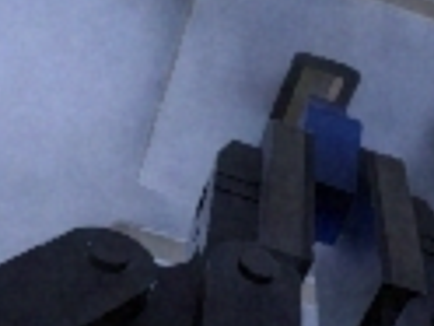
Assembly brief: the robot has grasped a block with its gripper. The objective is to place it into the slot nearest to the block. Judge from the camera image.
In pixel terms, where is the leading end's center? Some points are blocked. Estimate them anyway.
(309, 146)
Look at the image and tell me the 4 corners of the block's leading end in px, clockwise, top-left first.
(309, 93), (345, 104), (309, 197), (274, 187)
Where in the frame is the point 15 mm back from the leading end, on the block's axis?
(314, 182)
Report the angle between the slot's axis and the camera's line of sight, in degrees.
31
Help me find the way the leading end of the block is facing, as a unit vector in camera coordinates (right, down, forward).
[-0.02, -0.46, 0.89]
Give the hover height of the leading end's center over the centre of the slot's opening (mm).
4.6
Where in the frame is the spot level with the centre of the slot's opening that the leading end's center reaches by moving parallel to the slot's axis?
(310, 132)
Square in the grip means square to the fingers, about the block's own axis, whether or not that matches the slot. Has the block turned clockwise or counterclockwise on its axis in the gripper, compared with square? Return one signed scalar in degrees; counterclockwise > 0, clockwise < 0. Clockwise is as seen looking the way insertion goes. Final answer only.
1
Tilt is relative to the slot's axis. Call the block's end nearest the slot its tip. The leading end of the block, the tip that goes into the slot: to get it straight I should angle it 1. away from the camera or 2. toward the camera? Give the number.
2
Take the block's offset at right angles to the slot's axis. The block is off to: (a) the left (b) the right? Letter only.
b
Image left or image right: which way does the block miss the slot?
Image right
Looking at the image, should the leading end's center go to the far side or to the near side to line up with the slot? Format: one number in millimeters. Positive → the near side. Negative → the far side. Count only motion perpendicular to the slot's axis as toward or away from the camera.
2.8
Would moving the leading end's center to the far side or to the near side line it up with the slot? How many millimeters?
2.8 mm to the near side
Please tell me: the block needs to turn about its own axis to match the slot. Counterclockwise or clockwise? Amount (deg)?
0°
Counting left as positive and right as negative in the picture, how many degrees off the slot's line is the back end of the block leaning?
-5°
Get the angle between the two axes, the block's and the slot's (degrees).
11
